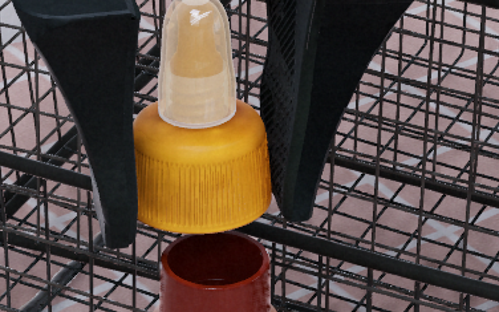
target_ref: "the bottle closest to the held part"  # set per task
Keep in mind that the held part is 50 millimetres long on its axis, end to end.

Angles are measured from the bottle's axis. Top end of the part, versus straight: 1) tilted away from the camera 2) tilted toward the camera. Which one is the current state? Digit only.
1
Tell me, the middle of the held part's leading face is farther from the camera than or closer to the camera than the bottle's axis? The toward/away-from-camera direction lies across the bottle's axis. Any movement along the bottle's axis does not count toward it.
Farther
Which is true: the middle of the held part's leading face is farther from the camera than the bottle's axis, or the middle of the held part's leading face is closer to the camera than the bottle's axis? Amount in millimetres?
5 mm farther
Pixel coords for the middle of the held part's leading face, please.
[198, 200]
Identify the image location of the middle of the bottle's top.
[215, 258]
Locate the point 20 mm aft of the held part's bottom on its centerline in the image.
[196, 119]
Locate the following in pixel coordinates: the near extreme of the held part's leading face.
[198, 235]
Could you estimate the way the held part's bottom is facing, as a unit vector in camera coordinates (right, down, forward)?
[0.03, 0.88, 0.48]
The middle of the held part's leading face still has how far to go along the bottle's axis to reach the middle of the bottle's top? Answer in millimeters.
12 mm
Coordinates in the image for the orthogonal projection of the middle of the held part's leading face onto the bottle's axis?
[214, 212]
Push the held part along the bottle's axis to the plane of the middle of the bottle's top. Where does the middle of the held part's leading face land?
[199, 247]
